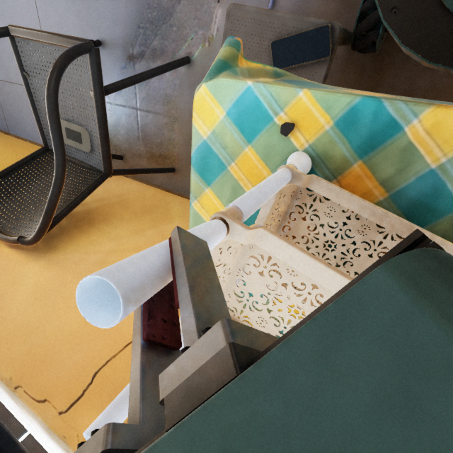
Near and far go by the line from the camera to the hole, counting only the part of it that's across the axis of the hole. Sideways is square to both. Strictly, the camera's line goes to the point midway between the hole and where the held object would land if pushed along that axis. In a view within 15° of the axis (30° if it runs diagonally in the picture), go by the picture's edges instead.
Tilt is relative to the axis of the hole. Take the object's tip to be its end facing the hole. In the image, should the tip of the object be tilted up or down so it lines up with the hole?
up
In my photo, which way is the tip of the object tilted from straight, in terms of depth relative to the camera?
Away from the camera
